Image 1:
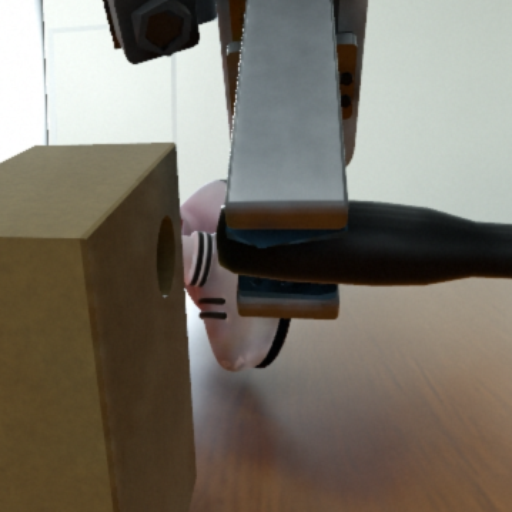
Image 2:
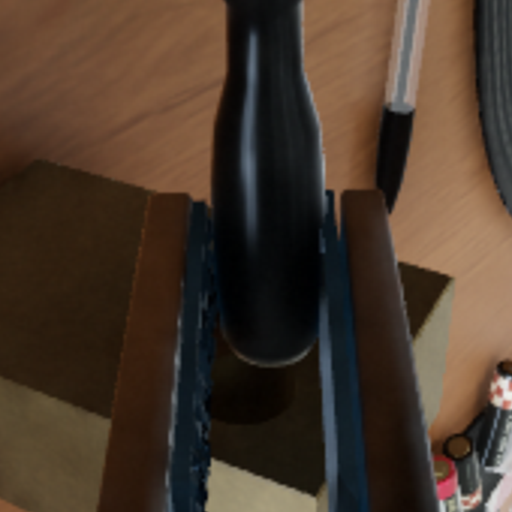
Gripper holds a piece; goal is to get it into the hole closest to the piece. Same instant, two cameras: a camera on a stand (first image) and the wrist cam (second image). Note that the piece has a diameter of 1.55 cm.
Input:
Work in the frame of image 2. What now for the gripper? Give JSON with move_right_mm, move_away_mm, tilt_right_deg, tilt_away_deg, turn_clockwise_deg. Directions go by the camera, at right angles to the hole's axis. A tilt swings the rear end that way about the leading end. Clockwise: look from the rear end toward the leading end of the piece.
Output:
{"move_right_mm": -4.2, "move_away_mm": 2.2, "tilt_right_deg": 0, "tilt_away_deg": -3, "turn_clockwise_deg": 0}
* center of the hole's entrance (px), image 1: (166, 256)
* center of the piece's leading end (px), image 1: (216, 234)
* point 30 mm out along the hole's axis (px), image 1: (323, 260)
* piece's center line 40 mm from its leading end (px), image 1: (444, 247)
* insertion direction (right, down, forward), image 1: [-0.97, -0.01, 0.25]
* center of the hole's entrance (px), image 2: (244, 387)
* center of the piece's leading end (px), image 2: (271, 347)
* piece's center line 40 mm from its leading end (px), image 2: (266, 101)
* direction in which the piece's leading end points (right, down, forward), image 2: [0.03, 0.81, 0.59]
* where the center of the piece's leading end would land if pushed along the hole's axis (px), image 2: (272, 397)
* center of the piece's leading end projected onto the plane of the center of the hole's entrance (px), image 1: (164, 233)
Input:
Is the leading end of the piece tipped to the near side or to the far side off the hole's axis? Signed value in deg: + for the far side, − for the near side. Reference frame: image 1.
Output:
1
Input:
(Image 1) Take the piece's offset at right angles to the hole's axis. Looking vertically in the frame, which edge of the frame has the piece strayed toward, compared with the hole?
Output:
The top edge
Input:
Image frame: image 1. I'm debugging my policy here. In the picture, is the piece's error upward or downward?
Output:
Upward
